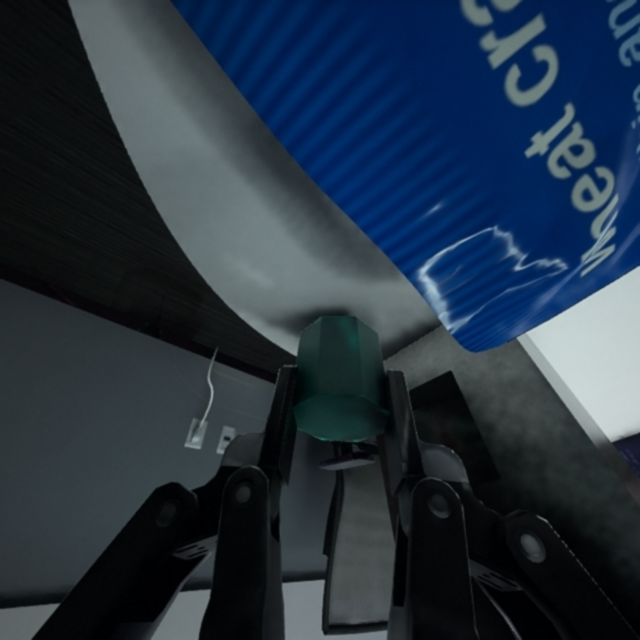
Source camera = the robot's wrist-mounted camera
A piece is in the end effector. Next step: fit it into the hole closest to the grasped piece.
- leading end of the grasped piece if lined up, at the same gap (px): (393, 419)
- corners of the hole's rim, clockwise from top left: (384, 402), (451, 369), (501, 479), (405, 498)
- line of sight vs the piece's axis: 47°

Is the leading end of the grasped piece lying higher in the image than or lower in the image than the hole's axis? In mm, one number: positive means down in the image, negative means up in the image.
-6.2
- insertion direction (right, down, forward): [0.79, 0.40, 0.46]
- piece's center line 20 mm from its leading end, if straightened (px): (334, 382)

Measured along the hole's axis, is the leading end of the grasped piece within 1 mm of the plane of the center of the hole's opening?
no
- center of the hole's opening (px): (429, 431)

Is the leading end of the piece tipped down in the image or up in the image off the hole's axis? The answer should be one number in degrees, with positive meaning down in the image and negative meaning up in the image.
7

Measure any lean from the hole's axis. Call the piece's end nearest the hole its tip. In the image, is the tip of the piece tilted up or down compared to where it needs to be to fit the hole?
down
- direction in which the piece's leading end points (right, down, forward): [0.74, 0.52, 0.43]
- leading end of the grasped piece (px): (366, 394)
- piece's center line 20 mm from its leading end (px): (336, 376)
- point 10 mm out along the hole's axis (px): (415, 427)
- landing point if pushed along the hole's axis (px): (400, 407)
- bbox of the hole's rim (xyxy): [384, 369, 501, 498]

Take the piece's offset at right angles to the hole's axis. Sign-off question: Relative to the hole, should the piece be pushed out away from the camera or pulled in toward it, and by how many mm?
In toward the camera, 18.5 mm

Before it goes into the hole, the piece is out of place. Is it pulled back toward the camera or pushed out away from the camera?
Pushed out
